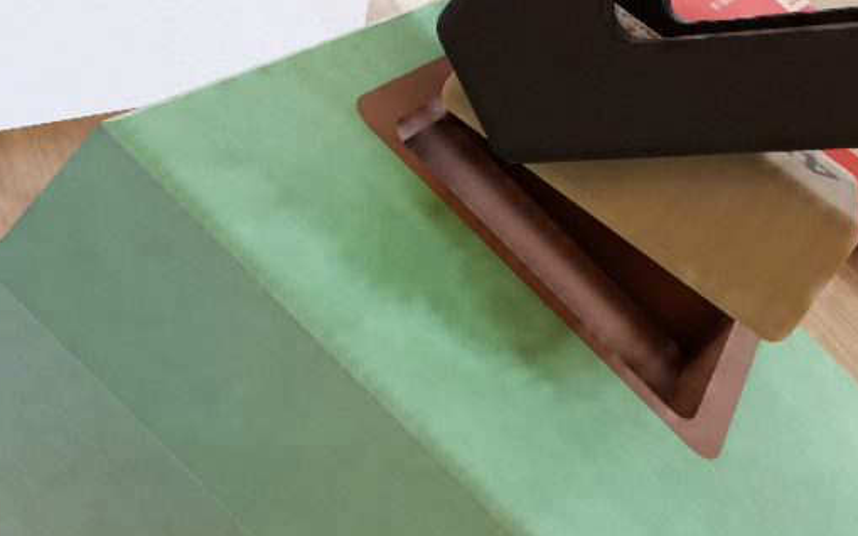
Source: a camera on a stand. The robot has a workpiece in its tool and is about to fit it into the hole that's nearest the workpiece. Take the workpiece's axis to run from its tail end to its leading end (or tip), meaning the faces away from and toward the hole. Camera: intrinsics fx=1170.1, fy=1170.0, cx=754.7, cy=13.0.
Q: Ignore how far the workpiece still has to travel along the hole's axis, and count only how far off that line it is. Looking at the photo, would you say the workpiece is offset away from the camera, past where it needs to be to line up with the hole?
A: No
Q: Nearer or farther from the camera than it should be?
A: nearer
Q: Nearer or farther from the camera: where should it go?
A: farther
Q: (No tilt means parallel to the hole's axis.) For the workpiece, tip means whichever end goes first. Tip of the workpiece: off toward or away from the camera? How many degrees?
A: Toward, 8°
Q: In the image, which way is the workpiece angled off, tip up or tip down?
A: Tip down
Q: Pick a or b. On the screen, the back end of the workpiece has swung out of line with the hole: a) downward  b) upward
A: b
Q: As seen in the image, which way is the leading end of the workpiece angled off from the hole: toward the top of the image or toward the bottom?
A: bottom
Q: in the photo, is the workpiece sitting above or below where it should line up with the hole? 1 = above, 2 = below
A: 2
